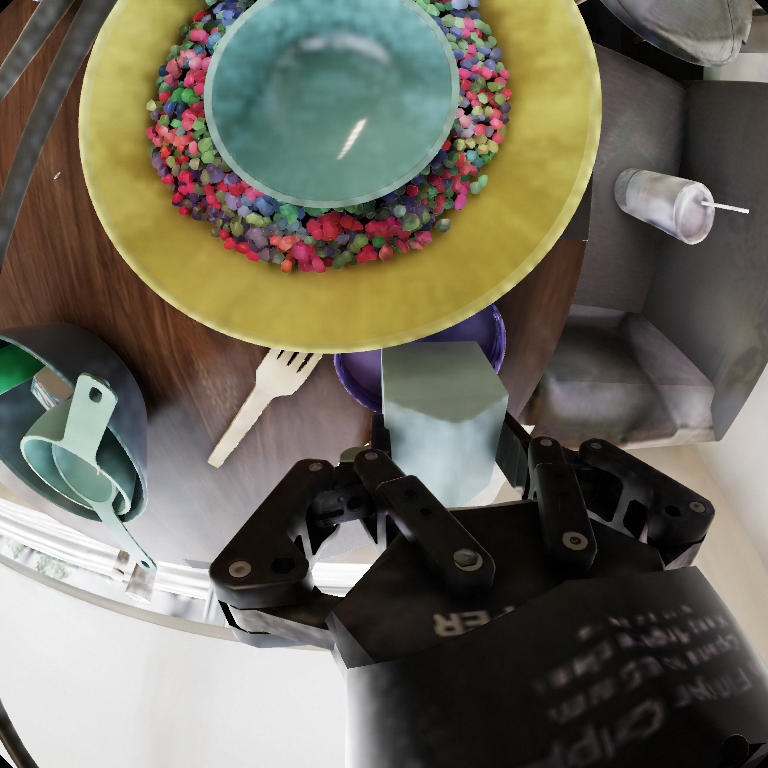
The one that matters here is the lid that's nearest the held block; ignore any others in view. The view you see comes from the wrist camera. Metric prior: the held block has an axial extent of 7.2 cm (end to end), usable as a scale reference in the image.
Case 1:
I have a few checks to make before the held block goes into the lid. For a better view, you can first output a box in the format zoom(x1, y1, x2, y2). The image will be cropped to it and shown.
zoom(170, 160, 600, 590)
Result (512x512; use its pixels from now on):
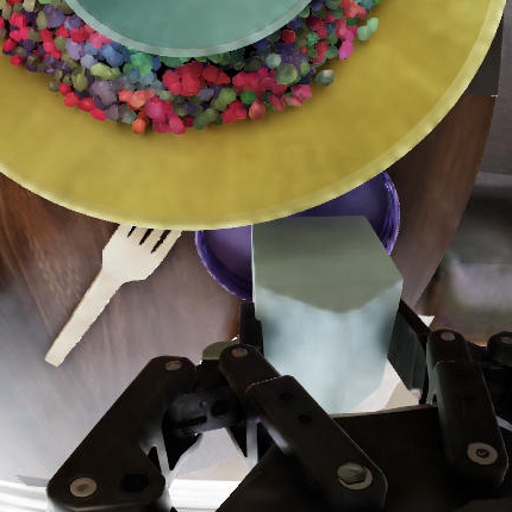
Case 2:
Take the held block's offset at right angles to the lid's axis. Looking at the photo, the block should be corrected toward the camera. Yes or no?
Yes
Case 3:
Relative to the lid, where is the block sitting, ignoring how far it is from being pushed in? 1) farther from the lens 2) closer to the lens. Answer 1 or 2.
1
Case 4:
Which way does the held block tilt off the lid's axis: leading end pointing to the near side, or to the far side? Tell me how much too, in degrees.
7° to the far side
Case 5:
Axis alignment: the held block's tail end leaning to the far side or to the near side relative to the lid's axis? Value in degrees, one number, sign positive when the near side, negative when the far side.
7
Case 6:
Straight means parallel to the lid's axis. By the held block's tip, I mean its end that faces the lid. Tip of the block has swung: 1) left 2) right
1
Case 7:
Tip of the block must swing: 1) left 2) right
2
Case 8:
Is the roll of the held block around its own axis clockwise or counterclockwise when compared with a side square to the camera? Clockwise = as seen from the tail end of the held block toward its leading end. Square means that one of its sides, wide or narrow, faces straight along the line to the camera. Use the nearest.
Clockwise
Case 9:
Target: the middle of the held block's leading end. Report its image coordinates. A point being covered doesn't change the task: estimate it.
(306, 267)
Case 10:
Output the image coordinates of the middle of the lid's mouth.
(299, 232)
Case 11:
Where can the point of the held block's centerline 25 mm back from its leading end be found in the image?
(315, 296)
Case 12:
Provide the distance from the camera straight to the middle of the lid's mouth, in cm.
19.7 cm
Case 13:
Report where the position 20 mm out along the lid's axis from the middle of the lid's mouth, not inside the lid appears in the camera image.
(304, 258)
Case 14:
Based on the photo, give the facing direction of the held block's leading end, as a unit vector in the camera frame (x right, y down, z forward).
[-0.04, -0.49, 0.87]
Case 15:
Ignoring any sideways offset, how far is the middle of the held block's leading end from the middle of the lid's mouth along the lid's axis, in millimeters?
5 mm
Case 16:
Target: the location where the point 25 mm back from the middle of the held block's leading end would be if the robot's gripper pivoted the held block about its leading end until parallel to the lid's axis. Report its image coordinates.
(314, 303)
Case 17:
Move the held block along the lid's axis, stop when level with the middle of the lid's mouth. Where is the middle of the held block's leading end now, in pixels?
(305, 261)
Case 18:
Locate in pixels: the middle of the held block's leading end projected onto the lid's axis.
(300, 238)
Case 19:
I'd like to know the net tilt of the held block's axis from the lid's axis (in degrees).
8
